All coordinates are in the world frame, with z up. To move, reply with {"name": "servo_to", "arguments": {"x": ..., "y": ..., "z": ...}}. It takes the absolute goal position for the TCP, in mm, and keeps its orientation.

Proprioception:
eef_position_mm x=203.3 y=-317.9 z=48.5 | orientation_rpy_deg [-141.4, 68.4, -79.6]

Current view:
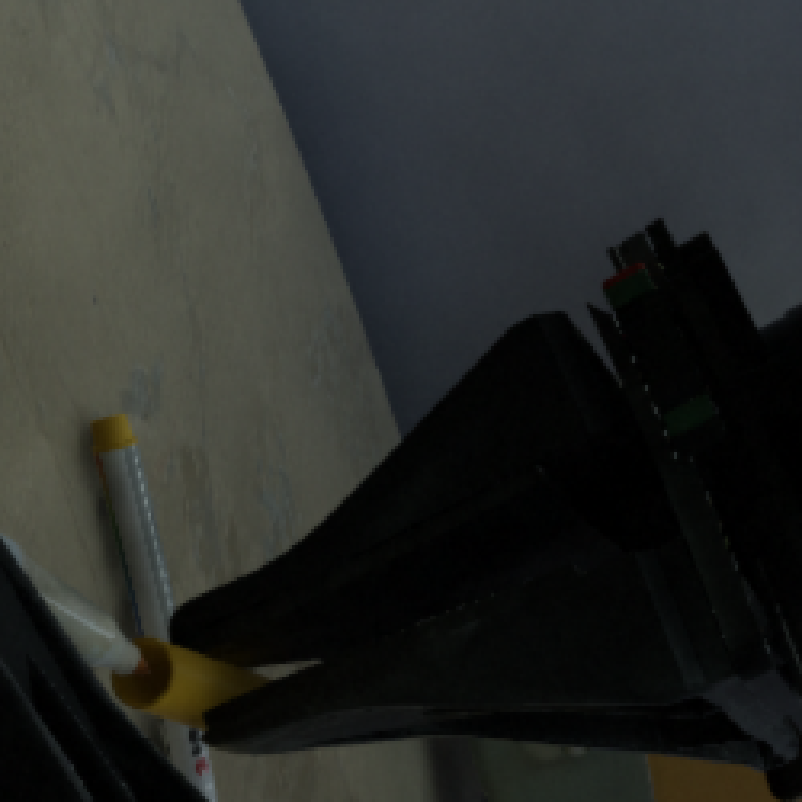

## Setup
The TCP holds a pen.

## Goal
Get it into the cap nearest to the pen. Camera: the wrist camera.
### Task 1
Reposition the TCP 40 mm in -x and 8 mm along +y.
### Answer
{"name": "servo_to", "arguments": {"x": 163.3, "y": -309.9, "z": 48.5}}
